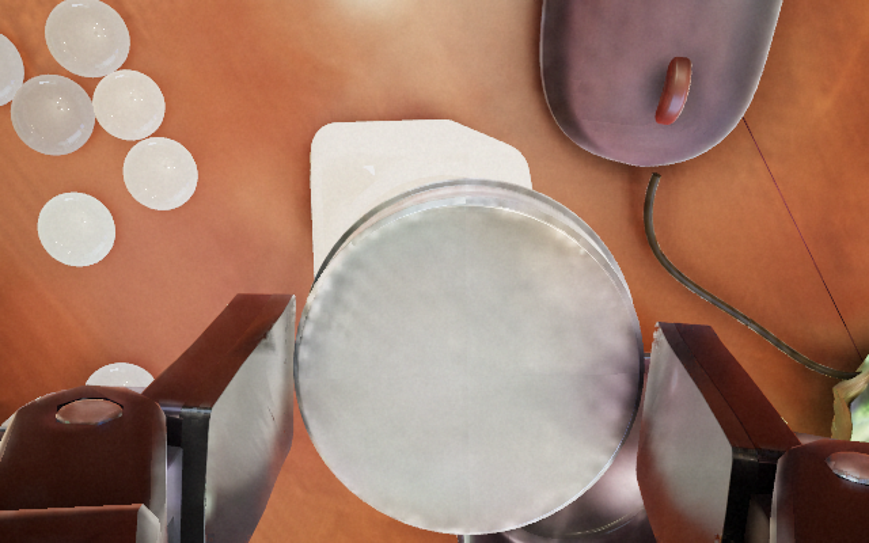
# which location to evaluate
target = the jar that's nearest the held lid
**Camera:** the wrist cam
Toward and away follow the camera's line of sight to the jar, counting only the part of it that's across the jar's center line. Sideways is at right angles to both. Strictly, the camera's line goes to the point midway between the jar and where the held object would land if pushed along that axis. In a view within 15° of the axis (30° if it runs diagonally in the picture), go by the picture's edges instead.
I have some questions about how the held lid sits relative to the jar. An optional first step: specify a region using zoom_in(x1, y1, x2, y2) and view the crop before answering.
zoom_in(180, 0, 670, 490)
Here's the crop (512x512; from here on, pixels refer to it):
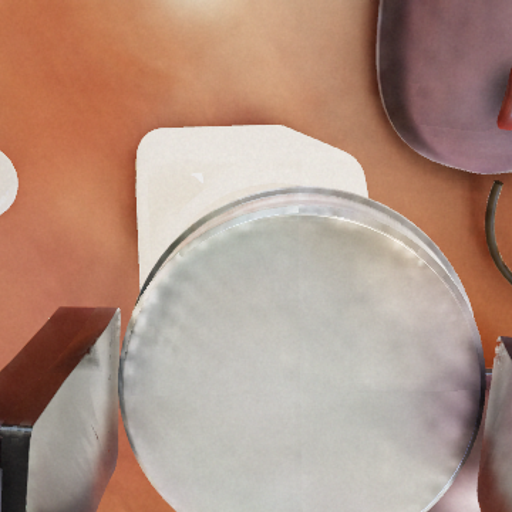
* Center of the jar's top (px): [274, 300]
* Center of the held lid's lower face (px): [301, 360]
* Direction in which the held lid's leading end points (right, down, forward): [0.04, -0.24, 0.97]
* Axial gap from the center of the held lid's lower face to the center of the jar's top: 3.65 cm
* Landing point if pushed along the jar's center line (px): [262, 289]
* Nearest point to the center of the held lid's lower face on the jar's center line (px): [316, 374]
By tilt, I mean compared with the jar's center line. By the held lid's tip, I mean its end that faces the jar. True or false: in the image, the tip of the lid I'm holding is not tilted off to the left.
True
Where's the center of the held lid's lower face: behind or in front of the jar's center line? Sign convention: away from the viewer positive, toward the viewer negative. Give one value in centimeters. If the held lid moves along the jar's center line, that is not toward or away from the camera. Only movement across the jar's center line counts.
-0.25
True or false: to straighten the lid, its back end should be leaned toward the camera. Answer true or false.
false
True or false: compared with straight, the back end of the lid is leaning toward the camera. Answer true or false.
true
